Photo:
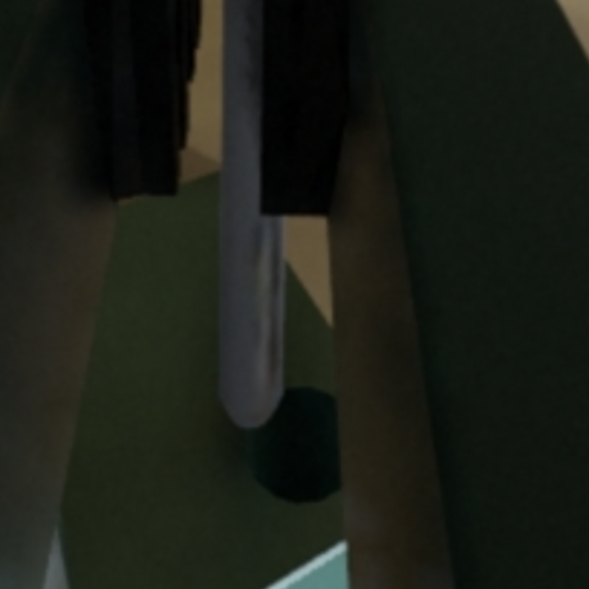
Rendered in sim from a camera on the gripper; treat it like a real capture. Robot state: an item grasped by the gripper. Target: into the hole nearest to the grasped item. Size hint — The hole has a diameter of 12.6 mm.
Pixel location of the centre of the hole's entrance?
[302, 440]

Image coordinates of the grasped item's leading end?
[250, 406]

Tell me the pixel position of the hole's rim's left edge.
[244, 445]

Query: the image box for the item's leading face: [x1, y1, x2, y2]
[221, 379, 278, 434]

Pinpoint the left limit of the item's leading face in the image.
[221, 406]

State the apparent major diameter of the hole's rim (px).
118

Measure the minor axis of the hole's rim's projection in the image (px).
114

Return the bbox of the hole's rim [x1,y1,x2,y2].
[245, 387, 359, 503]

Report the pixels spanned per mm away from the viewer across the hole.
9.2

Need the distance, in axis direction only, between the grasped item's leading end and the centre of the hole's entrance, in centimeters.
0.2

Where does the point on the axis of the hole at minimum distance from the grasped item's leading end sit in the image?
[301, 425]

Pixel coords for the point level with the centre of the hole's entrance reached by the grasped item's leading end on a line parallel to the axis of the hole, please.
[250, 420]

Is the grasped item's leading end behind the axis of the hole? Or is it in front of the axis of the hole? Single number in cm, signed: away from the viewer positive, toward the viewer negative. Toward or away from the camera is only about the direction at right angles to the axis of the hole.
+0.3

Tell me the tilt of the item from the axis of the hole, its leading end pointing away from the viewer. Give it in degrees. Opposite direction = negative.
0

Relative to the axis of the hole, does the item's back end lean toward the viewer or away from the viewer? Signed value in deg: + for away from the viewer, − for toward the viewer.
0

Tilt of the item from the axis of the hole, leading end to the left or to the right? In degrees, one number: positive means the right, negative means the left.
-3

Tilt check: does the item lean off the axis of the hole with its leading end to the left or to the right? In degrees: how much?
3 degrees left
